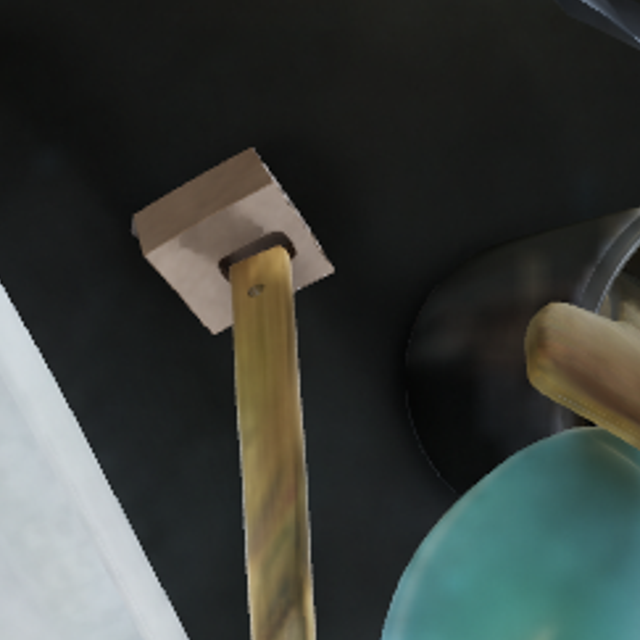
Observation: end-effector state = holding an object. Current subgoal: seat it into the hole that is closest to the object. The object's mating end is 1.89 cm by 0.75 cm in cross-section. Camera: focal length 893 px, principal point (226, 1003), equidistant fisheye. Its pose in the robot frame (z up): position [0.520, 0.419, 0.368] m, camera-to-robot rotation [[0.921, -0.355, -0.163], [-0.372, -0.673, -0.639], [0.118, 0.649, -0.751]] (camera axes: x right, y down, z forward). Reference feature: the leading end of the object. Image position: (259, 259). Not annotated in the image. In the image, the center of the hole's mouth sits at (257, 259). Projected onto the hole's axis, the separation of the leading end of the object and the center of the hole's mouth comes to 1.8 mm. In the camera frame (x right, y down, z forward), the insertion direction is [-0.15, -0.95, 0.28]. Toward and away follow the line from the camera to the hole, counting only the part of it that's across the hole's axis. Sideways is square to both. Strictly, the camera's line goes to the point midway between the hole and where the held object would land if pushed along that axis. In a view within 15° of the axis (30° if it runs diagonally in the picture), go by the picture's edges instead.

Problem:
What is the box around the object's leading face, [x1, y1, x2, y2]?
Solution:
[229, 243, 288, 275]
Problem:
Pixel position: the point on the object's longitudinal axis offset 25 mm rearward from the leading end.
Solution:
(262, 307)
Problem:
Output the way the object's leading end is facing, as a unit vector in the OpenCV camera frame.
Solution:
[-0.01, -1.00, 0.09]
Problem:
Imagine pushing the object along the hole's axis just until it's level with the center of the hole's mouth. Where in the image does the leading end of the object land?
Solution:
(258, 257)
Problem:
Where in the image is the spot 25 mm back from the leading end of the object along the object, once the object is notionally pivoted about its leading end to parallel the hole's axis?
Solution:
(275, 294)
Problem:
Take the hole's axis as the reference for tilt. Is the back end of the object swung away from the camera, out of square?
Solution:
Yes
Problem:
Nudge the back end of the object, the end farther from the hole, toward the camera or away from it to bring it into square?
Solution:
Toward the camera
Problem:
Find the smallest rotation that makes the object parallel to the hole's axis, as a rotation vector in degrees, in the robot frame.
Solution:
[-9, 10, 4]
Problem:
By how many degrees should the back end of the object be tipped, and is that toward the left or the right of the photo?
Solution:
11°, toward the right.
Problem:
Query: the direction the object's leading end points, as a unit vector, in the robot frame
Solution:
[0.33, 0.62, -0.72]
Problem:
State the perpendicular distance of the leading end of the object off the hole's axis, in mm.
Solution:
0.7
